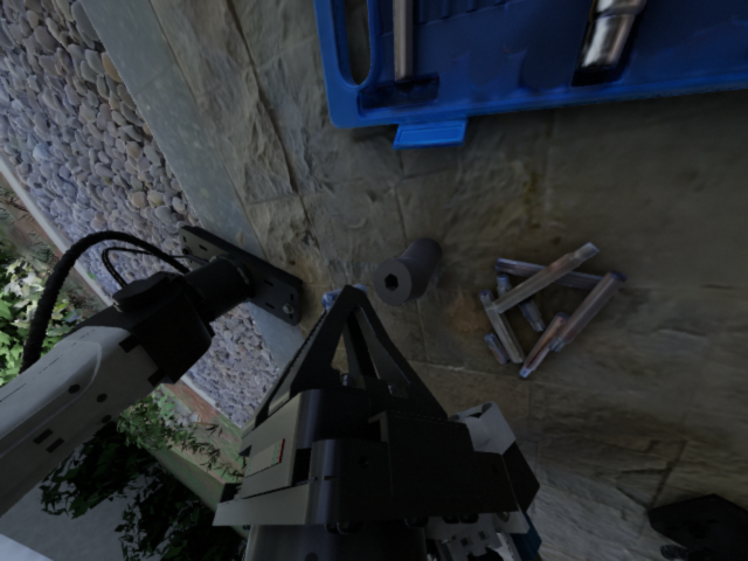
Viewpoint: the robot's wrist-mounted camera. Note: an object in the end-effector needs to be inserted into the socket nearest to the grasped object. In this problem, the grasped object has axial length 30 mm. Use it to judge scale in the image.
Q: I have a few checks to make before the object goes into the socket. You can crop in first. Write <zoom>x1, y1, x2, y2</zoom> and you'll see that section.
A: <zoom>290, 220, 430, 360</zoom>
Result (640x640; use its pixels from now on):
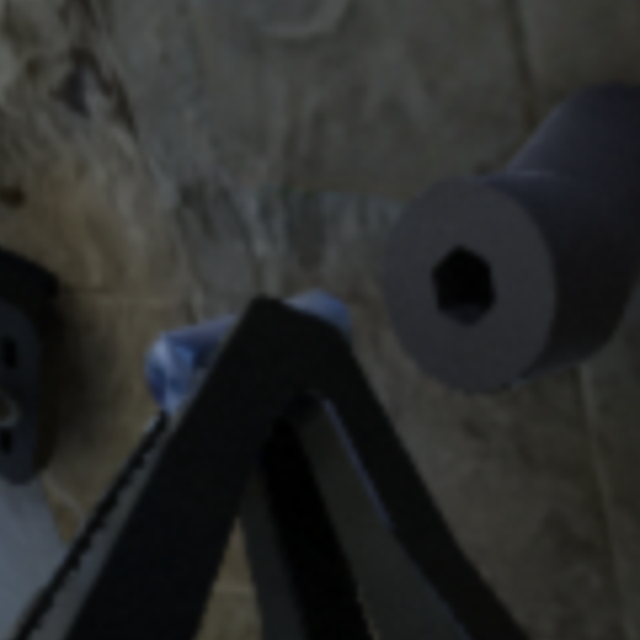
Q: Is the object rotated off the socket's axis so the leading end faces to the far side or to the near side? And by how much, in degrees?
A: Far side, 1°
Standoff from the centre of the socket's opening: 19.4 mm
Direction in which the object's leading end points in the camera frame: [0.63, -0.18, 0.76]
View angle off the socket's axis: 38°
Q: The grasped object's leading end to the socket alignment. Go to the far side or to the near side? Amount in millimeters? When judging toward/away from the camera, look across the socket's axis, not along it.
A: Near side, 10.3 mm
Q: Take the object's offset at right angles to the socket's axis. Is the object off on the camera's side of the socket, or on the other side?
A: the other side
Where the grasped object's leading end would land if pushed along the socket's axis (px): x=414, y=309
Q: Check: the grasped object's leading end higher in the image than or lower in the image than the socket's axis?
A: Lower
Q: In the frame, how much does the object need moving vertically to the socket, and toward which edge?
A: 1.8 mm, toward the top edge
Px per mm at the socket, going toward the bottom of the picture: 6.7
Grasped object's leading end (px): x=328, y=327
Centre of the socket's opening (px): x=463, y=286
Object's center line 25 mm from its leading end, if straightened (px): x=193, y=356
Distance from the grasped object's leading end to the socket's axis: 10.4 mm
